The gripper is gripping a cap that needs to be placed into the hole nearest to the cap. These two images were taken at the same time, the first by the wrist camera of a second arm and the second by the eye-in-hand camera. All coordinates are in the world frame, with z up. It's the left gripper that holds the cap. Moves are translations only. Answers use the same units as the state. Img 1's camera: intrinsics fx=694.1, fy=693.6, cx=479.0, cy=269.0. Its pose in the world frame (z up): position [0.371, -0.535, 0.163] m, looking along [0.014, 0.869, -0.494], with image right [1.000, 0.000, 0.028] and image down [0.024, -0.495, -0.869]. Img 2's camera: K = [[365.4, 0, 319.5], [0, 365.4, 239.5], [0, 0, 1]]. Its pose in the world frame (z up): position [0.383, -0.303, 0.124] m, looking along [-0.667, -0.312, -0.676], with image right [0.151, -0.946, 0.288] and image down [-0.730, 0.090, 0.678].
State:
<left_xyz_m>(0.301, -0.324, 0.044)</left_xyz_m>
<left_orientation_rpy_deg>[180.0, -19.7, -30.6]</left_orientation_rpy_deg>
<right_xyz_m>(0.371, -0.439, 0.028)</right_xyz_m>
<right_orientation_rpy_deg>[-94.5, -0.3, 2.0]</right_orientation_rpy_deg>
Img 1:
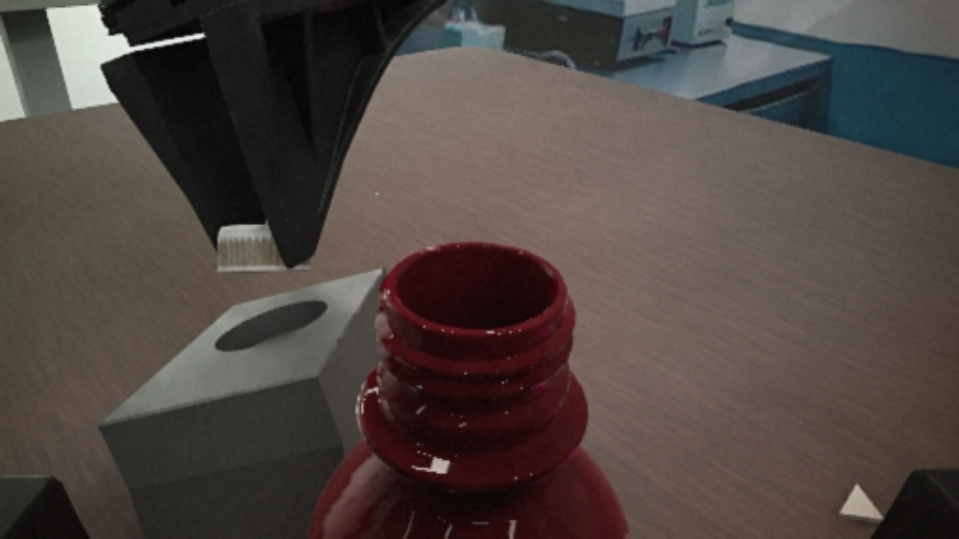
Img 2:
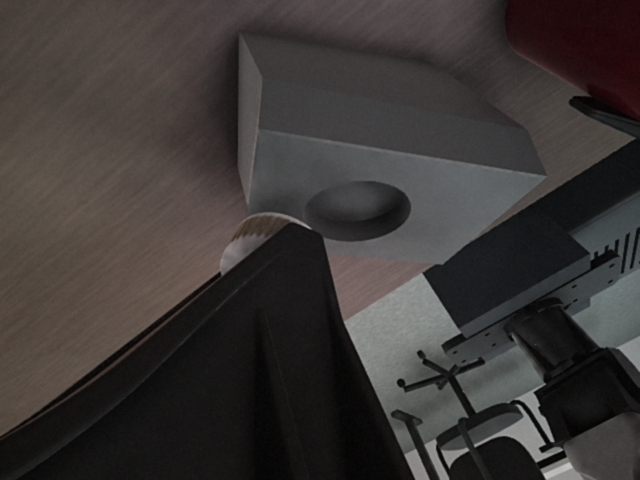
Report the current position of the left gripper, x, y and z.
(0.301, -0.324, 0.044)
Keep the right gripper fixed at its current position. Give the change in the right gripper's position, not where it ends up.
(0.000, 0.000, 0.000)
